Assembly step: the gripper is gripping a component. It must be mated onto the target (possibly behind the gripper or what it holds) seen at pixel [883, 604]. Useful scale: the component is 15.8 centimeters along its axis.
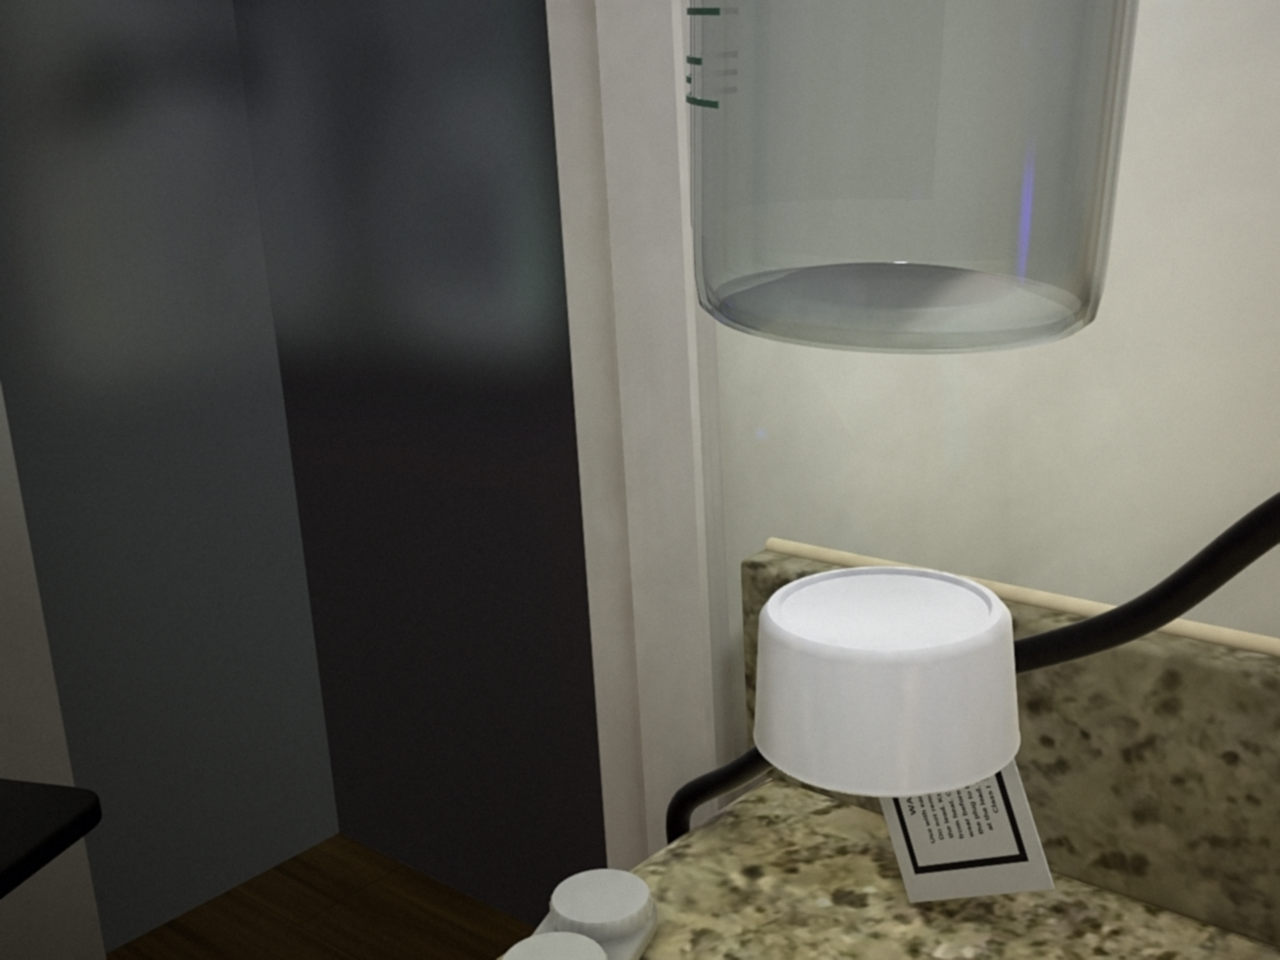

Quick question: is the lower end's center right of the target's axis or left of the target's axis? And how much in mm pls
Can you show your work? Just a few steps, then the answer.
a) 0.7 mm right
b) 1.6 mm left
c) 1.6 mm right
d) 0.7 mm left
Lower end at (893, 312), target at (883, 604)
Gap along the axis ≈ 37.5 mm
Pushed straight on, it lands at (895, 565)
Its miss has a component of 11.7 px right
Scale that way ≈ 7.15 px/mm
Offset = 11.7 / 7.15 = 1.6 mm
Answer: c
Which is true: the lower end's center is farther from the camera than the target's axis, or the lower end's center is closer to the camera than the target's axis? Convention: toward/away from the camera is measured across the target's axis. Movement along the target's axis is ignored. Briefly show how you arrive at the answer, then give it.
Lower end at (893, 312), target at (883, 604)
Gap along the axis ≈ 37.5 mm
Pushed straight on, it lands at (895, 565)
Its miss has a component of 38.8 px farther from the camera
Scale that way ≈ 2.44 px/mm
Offset = 38.8 / 2.44 = 15.9 mm
Answer: Farther
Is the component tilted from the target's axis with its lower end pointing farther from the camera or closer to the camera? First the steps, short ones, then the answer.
If it were straight, the component would be seen about 81° from end-on
It's seen about 78° from end-on
Its top leans 81 - 78 = 3° closer to the camera, so its lower end points farther from the camera
Answer: Farther
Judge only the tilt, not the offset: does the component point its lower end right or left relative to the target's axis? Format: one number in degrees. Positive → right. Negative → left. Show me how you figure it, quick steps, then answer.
Lower end at (893, 312)
30 mm back along its center line: (905, 90)
If it were straight, that would be at (891, 90)
The difference has a component of 14.4 px right
At about 7.61 px/mm, that's 14.4 / 7.61 = 1.9 mm
Its top leans asin(1.9 / 30) = 4° that way, so its lower end points left
Answer: -4
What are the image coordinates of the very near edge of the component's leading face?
(893, 357)
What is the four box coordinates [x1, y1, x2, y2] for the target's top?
[762, 563, 1009, 651]
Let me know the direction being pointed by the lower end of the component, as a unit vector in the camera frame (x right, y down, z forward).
[0.00, 0.95, 0.32]
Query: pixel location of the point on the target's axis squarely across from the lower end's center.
(880, 332)
